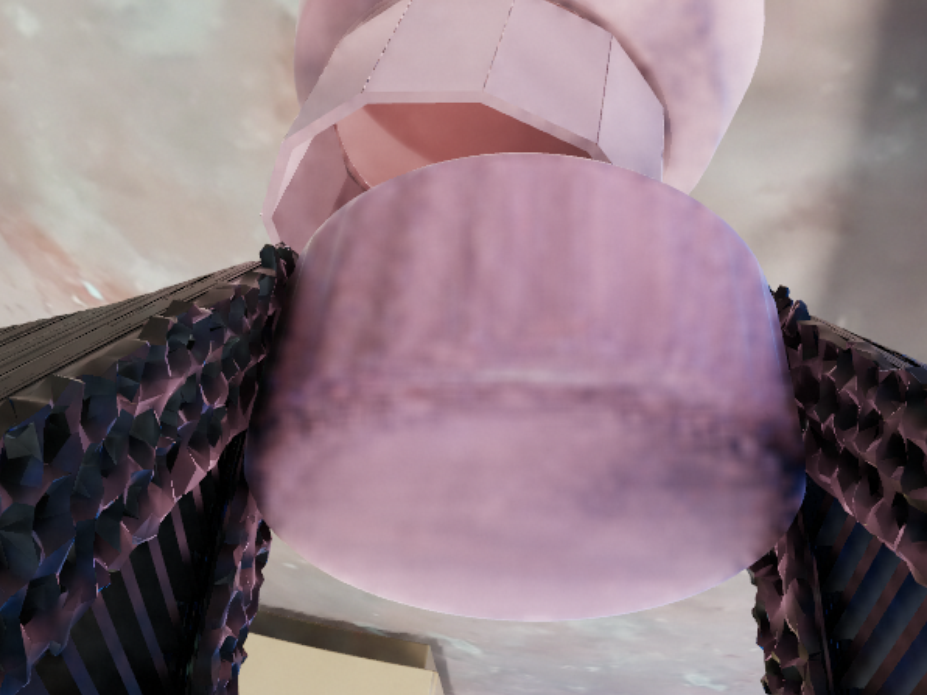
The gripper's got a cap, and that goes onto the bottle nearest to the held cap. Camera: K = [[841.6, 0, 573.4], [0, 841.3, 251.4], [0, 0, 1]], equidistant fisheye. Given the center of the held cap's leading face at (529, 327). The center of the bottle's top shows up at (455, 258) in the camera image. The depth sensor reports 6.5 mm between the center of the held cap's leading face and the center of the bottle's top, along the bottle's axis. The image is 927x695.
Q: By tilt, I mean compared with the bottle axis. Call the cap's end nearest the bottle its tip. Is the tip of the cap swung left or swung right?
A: It's swung left.

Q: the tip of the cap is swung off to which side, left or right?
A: left

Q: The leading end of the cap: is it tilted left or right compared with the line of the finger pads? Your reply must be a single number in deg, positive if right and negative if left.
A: 0.2

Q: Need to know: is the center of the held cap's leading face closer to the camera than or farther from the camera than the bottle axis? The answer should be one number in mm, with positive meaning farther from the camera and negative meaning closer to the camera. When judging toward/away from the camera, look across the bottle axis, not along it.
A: 1.2

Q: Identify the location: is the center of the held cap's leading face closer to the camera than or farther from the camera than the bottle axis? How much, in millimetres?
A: 1.2 mm farther
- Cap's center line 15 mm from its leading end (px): (525, 443)
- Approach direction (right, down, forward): [0.10, -0.70, 0.70]
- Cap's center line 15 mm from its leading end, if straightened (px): (509, 440)
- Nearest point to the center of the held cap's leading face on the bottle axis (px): (443, 300)
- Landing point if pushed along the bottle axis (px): (537, 285)
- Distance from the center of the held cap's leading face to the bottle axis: 10.0 mm
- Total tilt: 6.5°
